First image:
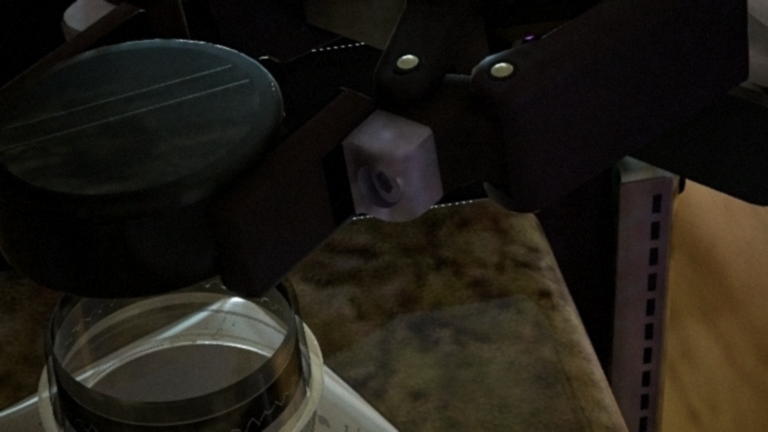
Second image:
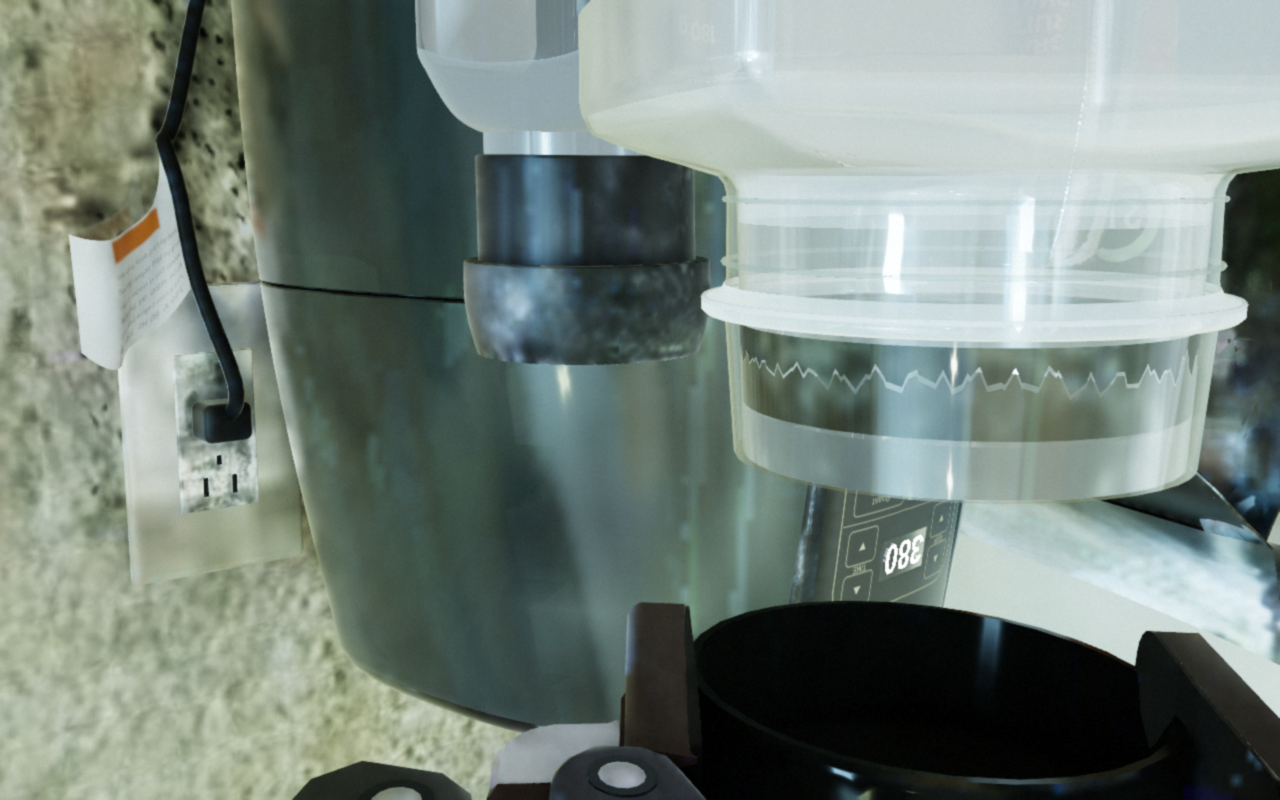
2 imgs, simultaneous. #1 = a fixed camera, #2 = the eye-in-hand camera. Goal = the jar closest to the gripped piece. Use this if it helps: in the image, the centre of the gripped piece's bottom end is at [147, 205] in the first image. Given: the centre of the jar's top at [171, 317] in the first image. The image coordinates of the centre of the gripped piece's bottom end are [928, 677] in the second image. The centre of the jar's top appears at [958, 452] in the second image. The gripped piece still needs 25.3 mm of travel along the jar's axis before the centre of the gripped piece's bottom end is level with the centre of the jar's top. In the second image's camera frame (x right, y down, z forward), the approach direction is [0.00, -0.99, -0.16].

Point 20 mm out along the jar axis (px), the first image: [158, 235]
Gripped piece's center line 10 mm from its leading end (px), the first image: [137, 160]
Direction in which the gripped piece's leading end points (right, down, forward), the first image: [0.10, 0.80, 0.59]
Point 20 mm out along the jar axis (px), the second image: [952, 629]
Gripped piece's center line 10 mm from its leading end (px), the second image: [920, 761]
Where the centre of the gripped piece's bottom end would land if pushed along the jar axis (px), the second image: [935, 453]
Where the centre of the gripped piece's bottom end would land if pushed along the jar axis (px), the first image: [164, 310]
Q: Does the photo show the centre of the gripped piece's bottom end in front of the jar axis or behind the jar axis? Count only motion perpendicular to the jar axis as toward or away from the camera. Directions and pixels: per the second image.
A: In front
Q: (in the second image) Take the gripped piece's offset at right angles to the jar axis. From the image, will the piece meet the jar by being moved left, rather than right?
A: No
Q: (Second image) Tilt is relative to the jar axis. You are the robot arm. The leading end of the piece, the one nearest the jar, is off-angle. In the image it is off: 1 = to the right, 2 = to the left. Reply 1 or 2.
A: 1
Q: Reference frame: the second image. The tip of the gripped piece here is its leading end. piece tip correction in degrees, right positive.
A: -4
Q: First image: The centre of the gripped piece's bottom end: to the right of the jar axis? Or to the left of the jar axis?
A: Left
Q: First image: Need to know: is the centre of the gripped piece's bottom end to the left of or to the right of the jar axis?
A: Left
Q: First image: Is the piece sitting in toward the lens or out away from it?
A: out
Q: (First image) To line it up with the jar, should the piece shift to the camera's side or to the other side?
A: the camera's side
